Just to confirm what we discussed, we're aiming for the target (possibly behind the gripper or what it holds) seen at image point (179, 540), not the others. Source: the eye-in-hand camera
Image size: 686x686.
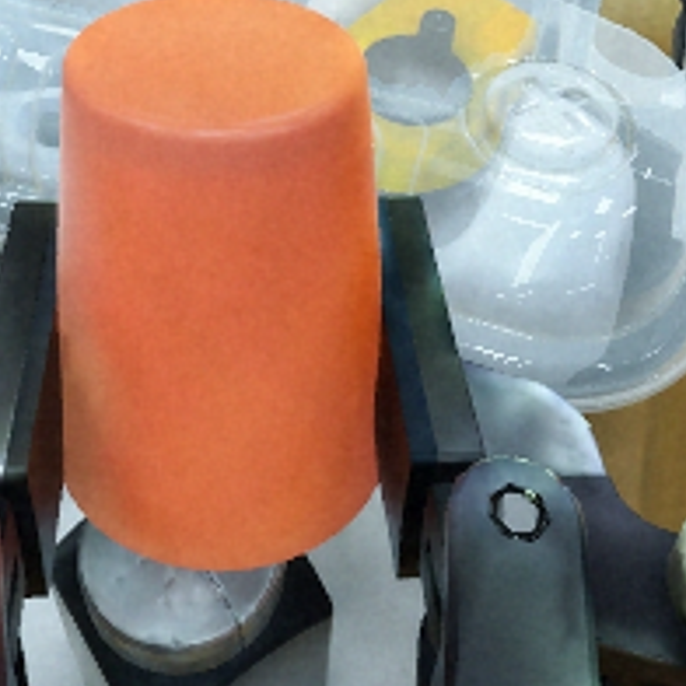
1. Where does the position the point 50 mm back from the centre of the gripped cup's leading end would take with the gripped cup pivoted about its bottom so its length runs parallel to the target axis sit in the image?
x=204, y=148
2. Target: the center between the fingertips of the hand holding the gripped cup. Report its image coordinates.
x=220, y=245
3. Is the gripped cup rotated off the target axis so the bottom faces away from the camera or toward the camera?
Toward
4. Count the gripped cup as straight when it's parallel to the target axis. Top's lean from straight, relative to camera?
13.8° away from the camera.
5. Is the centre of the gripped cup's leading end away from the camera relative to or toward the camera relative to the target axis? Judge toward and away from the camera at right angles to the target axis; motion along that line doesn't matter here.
Toward
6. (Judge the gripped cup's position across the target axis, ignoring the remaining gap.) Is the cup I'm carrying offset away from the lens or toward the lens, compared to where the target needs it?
It's offset toward the lens.
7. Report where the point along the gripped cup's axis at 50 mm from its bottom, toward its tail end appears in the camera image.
x=215, y=68
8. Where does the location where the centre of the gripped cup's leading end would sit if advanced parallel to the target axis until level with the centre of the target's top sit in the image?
x=231, y=548
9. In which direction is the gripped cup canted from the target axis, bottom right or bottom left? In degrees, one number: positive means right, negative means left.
-2.7
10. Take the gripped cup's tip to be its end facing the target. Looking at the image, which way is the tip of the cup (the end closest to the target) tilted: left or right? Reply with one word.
left
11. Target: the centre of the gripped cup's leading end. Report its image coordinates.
x=222, y=423
